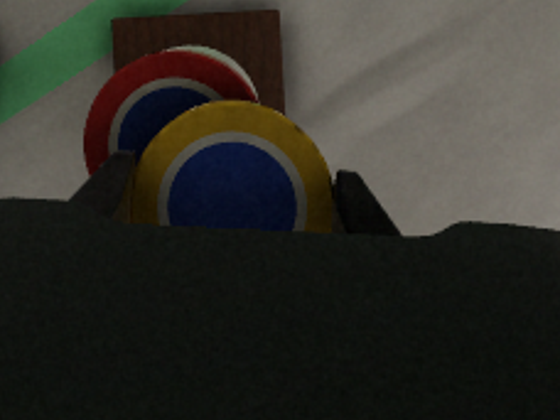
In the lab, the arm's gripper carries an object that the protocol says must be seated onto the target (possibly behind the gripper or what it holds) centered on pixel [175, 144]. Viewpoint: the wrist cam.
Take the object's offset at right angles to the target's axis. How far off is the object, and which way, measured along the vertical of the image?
10.2 mm toward the bottom
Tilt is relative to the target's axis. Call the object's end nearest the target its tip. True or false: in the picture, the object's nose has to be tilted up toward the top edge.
True
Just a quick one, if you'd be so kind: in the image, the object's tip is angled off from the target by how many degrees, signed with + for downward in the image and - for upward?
+4°
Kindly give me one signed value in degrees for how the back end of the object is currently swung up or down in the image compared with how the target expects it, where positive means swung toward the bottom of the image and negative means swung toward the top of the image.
-4°
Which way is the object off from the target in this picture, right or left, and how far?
Right, 12.3 mm
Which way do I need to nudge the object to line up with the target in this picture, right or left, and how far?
Left, 12.3 mm
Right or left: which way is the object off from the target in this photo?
It's off to the right.
